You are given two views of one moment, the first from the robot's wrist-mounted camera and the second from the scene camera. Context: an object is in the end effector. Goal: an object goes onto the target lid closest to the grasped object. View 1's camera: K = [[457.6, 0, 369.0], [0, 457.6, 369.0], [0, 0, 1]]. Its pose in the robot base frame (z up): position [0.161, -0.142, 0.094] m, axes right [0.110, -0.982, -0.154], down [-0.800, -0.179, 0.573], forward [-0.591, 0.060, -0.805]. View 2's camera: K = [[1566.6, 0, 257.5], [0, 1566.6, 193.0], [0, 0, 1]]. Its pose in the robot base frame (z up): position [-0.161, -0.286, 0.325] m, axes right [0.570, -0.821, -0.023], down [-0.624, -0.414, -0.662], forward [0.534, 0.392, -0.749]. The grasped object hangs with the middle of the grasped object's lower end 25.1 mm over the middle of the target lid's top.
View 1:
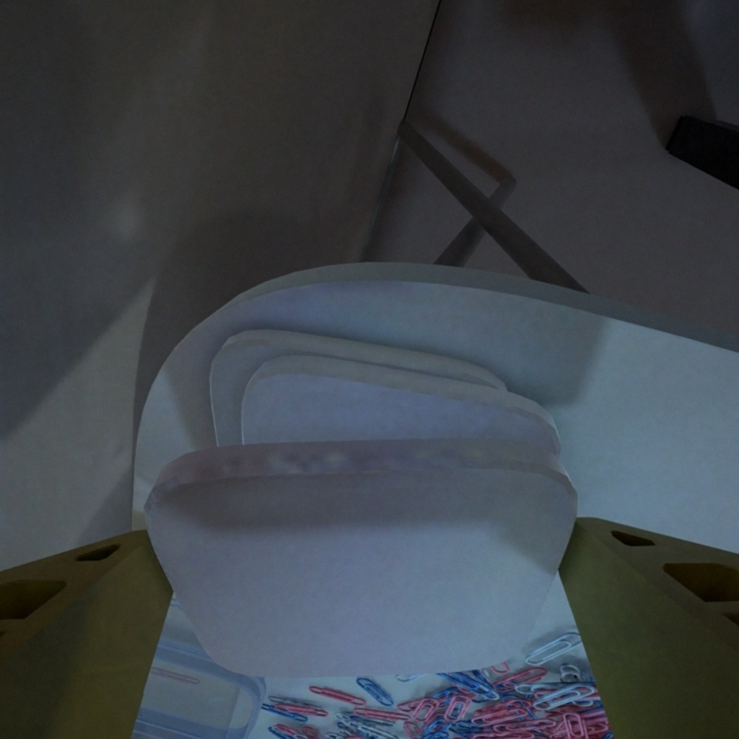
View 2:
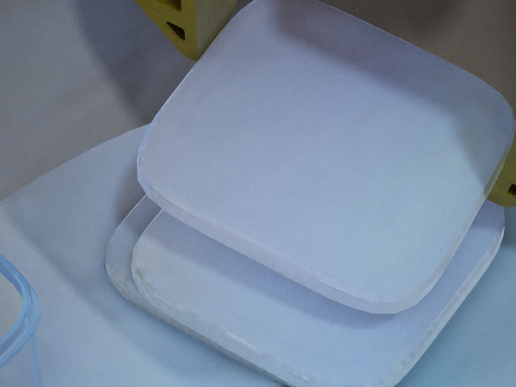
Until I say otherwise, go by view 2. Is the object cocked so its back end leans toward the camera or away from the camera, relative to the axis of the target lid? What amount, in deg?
5° toward
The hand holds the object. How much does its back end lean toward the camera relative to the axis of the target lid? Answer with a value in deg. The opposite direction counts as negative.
5
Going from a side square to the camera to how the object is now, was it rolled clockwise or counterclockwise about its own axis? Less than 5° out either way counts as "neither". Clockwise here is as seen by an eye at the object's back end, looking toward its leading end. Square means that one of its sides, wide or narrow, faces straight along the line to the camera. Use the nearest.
Clockwise
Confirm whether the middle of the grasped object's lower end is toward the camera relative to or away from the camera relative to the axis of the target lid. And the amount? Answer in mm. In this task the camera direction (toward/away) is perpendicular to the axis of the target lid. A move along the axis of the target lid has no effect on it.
6.6 mm away
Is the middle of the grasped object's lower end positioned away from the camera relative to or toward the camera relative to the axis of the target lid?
Away
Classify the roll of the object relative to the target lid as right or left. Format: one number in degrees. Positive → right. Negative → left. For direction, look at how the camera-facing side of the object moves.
7
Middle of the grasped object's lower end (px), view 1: (364, 570)
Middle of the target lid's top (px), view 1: (383, 500)
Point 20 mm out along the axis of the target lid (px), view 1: (372, 567)
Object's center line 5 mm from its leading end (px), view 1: (365, 592)
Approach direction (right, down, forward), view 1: [0.15, -0.57, 0.80]
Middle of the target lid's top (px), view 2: (319, 233)
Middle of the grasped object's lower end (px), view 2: (329, 149)
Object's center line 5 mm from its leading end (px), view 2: (332, 136)
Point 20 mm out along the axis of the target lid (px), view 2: (320, 182)
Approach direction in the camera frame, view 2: [0.02, 0.66, 0.75]
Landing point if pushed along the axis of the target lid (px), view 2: (328, 214)
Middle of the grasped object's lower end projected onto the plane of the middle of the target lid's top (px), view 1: (380, 483)
